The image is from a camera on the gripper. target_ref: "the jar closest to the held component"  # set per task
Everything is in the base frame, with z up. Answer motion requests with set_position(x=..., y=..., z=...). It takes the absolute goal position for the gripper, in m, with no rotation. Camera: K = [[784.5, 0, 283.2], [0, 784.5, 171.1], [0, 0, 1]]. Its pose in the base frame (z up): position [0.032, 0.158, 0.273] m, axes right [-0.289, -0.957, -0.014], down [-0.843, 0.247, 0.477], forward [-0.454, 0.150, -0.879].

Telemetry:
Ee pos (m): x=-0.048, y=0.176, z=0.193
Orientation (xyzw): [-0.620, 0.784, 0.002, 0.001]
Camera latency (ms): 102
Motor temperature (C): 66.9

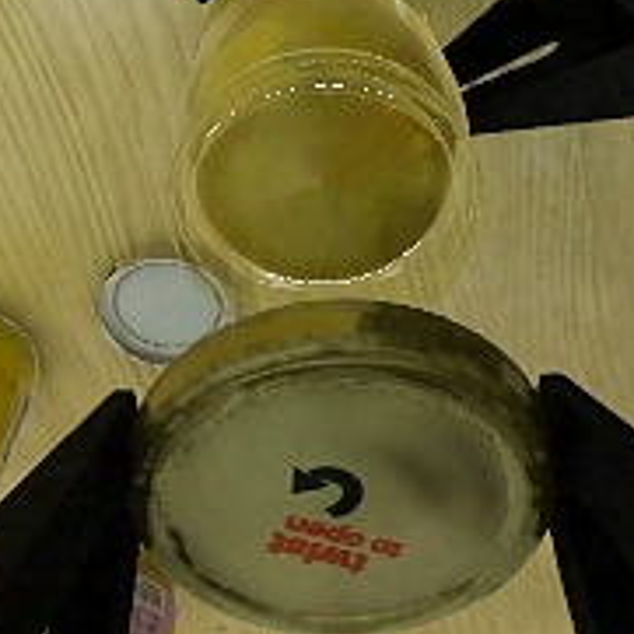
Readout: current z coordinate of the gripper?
0.193
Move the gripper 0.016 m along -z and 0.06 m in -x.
set_position(x=-0.108, y=0.176, z=0.177)
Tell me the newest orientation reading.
[-0.620, 0.784, 0.002, 0.001]
